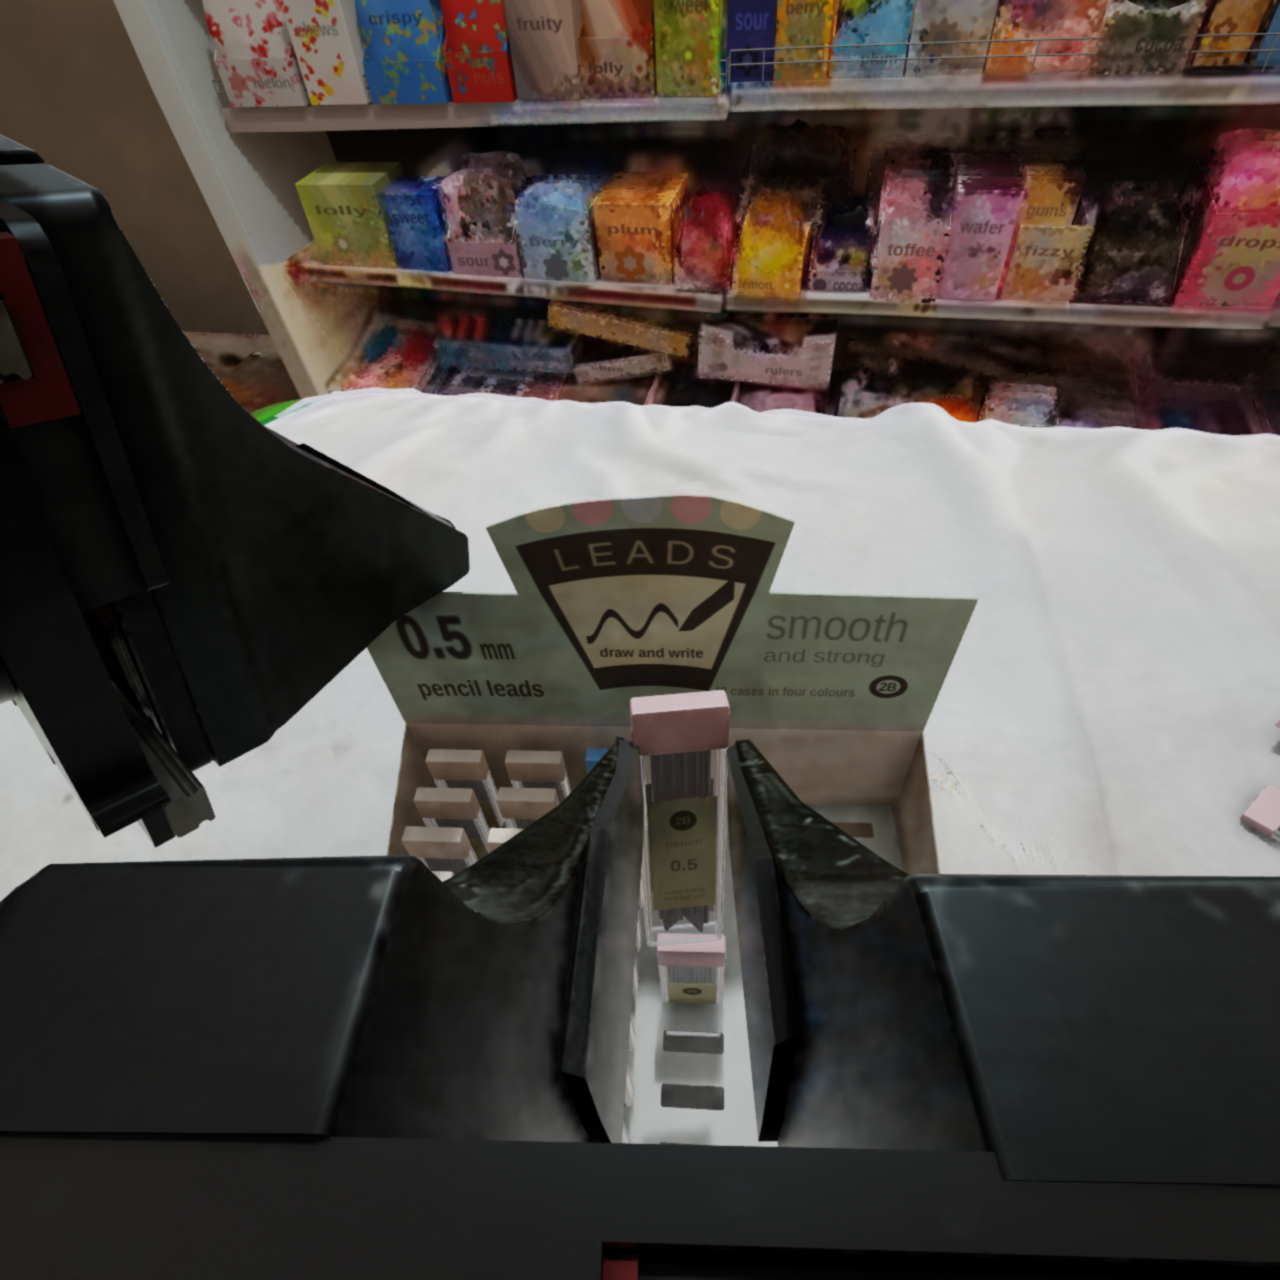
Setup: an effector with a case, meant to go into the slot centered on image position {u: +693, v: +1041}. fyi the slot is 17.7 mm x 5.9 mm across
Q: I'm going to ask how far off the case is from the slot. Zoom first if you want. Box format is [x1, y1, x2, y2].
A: [440, 730, 900, 1190]
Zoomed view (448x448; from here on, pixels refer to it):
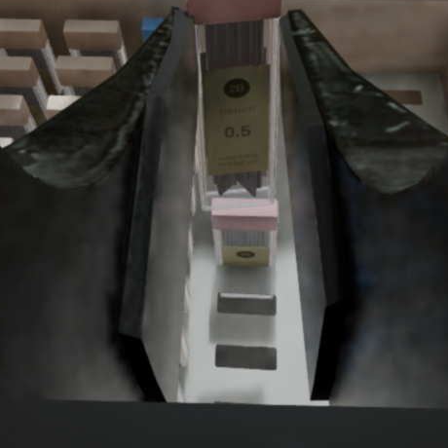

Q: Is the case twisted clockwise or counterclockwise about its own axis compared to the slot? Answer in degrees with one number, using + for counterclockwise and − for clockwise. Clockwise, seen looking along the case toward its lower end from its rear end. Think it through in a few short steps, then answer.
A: Across its lower end, its midline runs from (201, 202) to (273, 195)
Matched to the slot, that would run from (201, 197) to (274, 200)
So it's rolled about 9° counterclockwise
=> 9

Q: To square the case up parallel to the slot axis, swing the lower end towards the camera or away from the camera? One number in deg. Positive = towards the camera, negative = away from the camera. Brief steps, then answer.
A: Lower end at (237, 199)
50 mm back along its center line: (234, 57)
If it were straight, that would be at (233, 99)
The difference has a component of 43.7 px away from the camera
At about 4.34 px/mm, that's 43.7 / 4.34 = 10.1 mm
Its rear end leans asin(10.1 / 50) = 12° that way, so its lower end points towards the camera
=> -12

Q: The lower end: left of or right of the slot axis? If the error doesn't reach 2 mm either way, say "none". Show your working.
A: Lower end at (237, 199), slot at (246, 303)
Gap along the axis ≈ 59.4 mm
Pushed straight in, it lands at (240, 276)
Its miss has a component of 5.0 px left
Scale that way ≈ 3.31 px/mm
Offset = 5.0 / 3.31 = 1.5 mm
=> none

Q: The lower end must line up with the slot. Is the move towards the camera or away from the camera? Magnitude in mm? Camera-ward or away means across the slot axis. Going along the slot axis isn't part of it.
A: Towards, 7.7 mm

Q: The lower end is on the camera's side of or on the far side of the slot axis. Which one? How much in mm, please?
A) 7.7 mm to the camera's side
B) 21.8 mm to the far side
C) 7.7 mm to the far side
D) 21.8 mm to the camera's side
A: C

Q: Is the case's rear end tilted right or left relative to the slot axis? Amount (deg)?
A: Right, 1°

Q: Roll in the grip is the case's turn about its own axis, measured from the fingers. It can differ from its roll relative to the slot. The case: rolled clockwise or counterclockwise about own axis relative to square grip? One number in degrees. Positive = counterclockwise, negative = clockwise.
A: 7

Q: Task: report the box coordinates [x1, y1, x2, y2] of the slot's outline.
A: [216, 292, 276, 315]

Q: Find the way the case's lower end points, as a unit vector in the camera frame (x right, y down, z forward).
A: [0.04, 0.81, 0.58]

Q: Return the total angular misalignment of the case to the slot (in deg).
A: 12°
